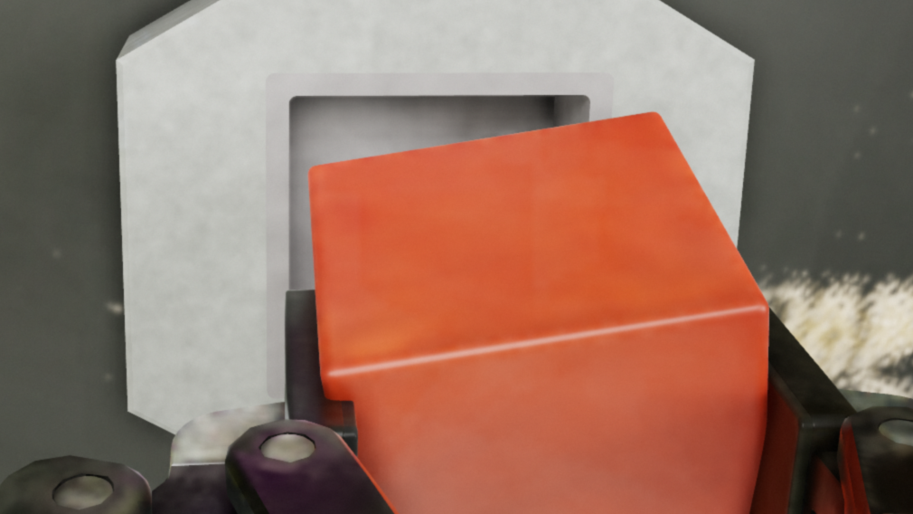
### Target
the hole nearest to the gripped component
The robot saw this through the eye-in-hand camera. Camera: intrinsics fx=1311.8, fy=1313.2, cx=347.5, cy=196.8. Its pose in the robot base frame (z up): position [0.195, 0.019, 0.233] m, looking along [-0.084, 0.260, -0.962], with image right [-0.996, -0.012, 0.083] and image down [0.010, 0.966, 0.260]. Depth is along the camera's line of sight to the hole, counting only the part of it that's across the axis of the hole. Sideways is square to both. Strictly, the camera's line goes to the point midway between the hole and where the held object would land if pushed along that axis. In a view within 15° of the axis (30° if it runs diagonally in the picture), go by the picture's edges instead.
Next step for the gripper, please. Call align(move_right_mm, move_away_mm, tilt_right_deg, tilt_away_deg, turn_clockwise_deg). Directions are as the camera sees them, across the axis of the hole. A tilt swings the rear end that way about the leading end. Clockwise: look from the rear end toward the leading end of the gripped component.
align(-5.2, 2.0, 9, -13, 10)
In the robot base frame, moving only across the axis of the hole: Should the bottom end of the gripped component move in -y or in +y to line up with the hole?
+y
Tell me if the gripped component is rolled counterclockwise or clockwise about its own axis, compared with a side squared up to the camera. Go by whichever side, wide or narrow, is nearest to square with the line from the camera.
clockwise
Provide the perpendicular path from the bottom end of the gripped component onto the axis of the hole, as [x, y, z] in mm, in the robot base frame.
[3.5, 4.3, 0.0]
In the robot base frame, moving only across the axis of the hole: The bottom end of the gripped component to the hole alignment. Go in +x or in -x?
+x
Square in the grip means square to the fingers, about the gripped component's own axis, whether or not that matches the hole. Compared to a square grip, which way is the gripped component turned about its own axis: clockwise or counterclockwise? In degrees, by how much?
counterclockwise, 9 degrees
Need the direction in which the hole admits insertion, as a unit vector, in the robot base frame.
[0.00, 0.00, -1.00]
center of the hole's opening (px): (436, 239)
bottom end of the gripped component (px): (497, 278)
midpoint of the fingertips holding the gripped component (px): (511, 346)
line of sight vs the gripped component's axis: 36 degrees
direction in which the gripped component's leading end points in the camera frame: [-0.06, -0.51, 0.86]
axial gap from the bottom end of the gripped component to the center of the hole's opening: 33.1 mm
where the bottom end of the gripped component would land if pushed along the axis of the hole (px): (458, 214)
